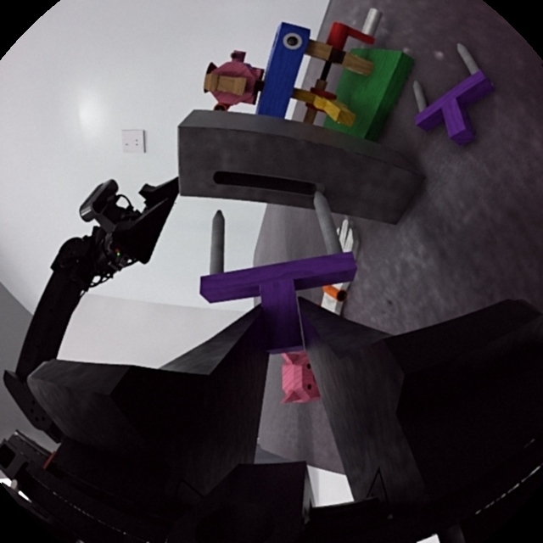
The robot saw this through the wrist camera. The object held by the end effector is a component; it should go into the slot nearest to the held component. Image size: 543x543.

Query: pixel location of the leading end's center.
(267, 201)
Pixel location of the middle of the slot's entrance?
(266, 182)
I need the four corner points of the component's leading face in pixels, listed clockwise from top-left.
(215, 209), (320, 190), (320, 194), (217, 213)
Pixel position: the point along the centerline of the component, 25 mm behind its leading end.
(271, 236)
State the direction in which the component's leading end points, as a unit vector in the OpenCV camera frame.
[-0.10, -0.87, 0.48]
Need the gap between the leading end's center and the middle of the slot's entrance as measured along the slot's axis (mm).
19
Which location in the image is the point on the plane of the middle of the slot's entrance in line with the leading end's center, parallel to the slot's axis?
(266, 183)
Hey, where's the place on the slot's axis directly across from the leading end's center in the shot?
(267, 199)
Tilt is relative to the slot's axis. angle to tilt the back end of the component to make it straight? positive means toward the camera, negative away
+9.0°
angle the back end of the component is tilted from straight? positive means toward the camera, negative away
-9.0°
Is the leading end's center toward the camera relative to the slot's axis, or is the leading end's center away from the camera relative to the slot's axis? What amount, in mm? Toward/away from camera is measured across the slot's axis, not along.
1 mm away
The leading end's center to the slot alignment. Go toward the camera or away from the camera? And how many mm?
1 mm toward
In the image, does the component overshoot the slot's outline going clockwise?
No.
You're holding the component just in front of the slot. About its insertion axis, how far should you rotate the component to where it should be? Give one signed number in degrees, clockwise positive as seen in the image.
+20.7°
